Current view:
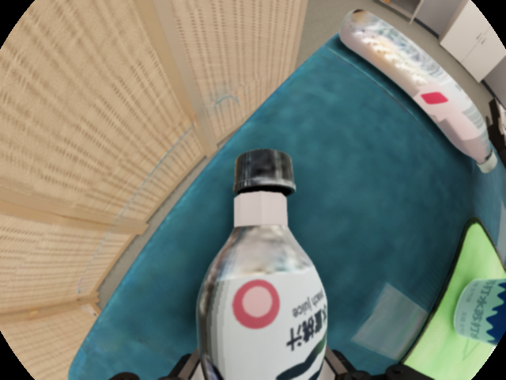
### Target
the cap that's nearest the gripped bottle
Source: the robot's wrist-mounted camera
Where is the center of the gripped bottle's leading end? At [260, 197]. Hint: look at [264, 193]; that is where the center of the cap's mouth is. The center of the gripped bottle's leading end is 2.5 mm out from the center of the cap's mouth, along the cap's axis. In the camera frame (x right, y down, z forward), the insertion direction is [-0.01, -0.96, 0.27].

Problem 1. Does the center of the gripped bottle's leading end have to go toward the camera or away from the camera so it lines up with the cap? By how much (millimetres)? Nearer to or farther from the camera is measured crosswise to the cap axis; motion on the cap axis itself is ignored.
Toward, 0.8 mm

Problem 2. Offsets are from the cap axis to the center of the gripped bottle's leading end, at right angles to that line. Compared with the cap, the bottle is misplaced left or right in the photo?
Left

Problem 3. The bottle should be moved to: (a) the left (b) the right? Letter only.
b
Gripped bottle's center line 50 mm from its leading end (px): [261, 292]
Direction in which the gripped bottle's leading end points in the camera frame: [-0.01, -0.96, 0.27]
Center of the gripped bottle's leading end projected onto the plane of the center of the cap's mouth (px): [260, 193]
